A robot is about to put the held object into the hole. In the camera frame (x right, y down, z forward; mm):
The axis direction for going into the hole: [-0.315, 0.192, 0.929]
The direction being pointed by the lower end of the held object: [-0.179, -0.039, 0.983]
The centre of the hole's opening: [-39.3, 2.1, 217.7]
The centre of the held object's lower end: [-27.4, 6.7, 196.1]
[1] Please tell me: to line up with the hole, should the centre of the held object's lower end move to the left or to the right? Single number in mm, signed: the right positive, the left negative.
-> -5.0

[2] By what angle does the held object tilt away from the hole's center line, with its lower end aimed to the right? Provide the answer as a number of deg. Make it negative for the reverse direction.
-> 8

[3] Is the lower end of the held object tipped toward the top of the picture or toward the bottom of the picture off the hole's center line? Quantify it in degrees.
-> 14° up

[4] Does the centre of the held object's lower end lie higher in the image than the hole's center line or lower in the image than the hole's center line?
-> Lower
